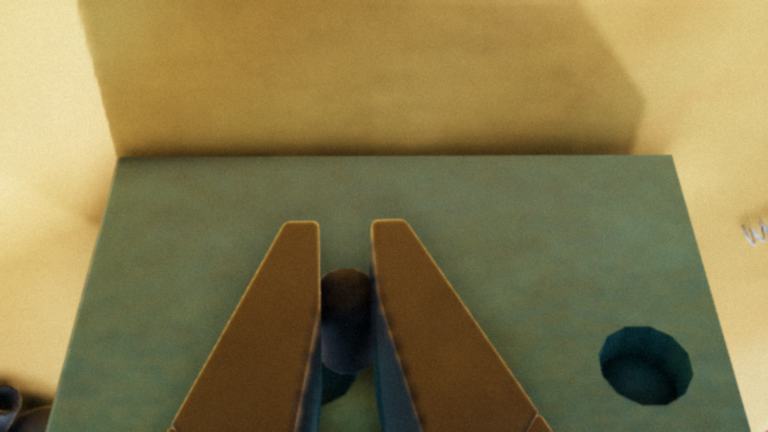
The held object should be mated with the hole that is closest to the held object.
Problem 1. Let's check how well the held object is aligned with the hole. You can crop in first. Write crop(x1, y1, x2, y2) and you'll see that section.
crop(180, 112, 500, 432)
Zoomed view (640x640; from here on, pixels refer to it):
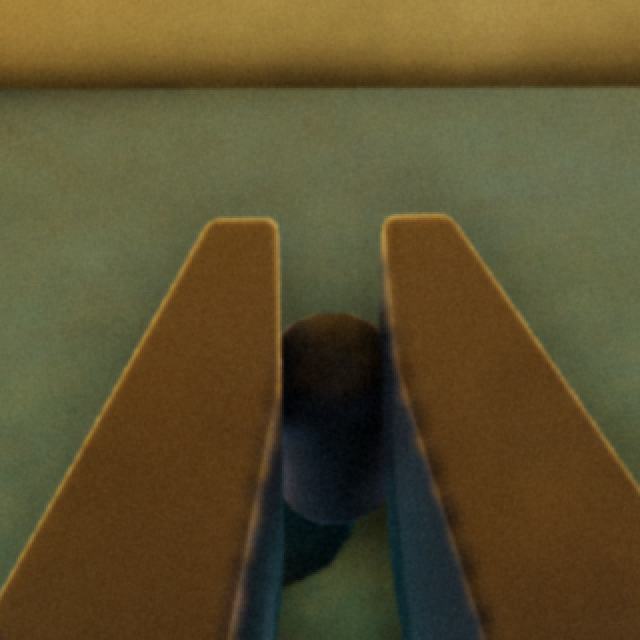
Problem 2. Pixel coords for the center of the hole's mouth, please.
[264, 506]
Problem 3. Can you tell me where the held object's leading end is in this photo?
[335, 481]
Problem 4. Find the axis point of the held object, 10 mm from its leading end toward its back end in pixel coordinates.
[331, 380]
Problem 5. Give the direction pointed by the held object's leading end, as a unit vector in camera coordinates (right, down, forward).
[0.00, 0.73, 0.69]
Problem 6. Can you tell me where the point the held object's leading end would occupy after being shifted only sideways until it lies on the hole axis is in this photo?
[258, 451]
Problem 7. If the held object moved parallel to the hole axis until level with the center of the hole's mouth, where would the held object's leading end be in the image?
[339, 535]
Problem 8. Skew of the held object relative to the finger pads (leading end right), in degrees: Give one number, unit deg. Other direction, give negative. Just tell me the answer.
2
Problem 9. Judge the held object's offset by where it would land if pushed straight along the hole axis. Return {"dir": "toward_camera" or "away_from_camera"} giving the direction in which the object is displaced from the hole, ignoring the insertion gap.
{"dir": "toward_camera"}
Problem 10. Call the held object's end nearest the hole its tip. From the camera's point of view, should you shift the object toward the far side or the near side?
The far side
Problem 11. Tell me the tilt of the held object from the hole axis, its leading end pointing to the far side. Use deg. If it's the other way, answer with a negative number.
-6
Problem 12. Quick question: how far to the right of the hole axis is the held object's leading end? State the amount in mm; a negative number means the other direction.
5.0
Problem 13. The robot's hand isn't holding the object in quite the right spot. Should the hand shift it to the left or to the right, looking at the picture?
It should shift it to the left.
